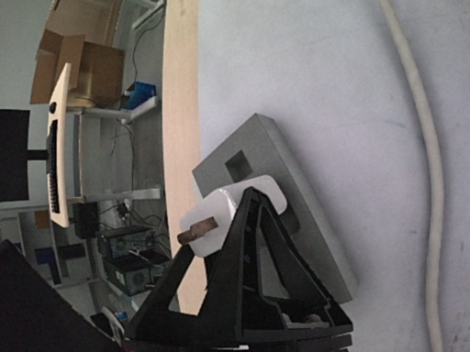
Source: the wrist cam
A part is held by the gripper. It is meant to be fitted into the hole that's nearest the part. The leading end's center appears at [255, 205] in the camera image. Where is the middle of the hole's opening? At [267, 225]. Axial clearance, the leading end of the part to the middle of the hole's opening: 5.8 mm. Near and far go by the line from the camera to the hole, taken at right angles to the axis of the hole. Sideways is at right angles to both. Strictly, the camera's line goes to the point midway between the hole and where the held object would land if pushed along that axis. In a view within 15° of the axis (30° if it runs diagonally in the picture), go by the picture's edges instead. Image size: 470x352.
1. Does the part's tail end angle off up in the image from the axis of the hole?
No
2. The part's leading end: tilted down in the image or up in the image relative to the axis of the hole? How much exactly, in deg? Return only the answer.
6.5° up
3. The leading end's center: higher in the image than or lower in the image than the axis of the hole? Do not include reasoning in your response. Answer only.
Higher
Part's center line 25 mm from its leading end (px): [234, 214]
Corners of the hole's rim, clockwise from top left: [235, 221], [284, 192], [303, 230], [251, 254]
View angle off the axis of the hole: 33.6°
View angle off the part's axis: 34.6°
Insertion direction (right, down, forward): [0.62, -0.03, 0.78]
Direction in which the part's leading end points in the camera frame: [0.59, -0.14, 0.80]
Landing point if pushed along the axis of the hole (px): [260, 204]
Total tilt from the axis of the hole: 6.5°
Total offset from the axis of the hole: 16.3 mm
